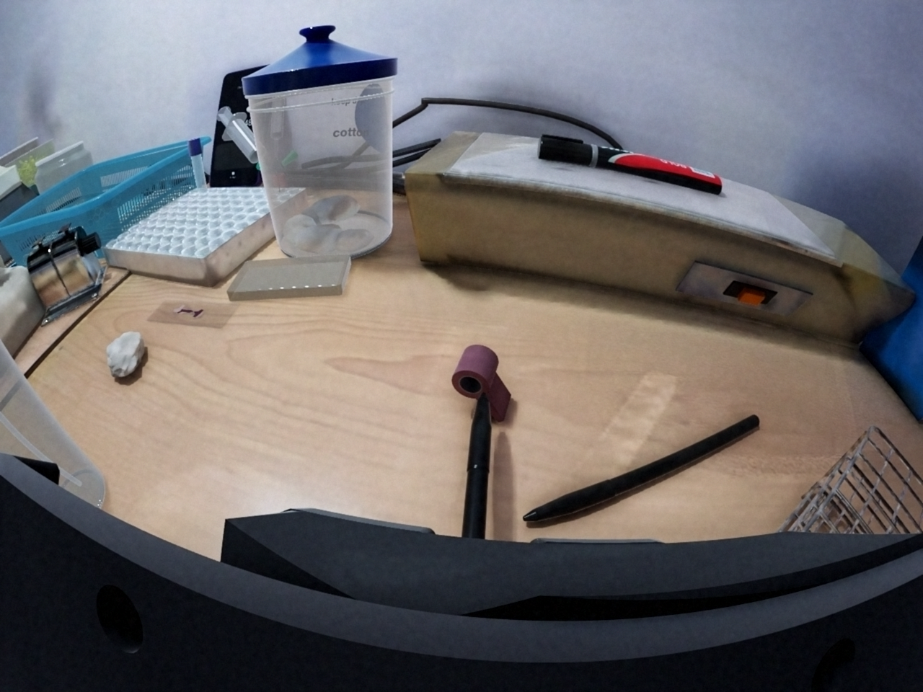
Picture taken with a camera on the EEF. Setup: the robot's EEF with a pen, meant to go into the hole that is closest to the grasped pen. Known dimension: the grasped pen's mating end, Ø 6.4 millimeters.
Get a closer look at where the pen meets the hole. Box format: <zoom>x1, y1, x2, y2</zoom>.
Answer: <zoom>440, 360, 540, 460</zoom>
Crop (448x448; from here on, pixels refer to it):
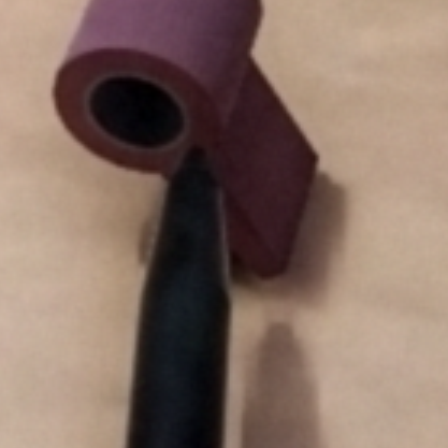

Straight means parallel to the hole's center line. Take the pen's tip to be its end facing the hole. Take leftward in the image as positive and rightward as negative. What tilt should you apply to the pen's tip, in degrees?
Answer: -11°

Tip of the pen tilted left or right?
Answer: Left

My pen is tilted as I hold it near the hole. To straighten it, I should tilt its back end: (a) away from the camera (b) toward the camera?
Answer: a

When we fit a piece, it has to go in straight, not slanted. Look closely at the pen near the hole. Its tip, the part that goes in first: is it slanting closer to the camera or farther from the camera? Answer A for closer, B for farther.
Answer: B

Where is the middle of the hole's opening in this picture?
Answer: (136, 112)

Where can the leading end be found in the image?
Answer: (195, 151)

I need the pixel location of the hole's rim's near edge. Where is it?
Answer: (147, 80)

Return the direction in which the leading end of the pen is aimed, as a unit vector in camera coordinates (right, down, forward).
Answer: [0.08, -0.60, 0.79]

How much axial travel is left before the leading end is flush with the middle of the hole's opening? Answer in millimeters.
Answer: 2.1 mm

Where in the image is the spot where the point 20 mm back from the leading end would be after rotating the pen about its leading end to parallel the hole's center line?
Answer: (138, 310)
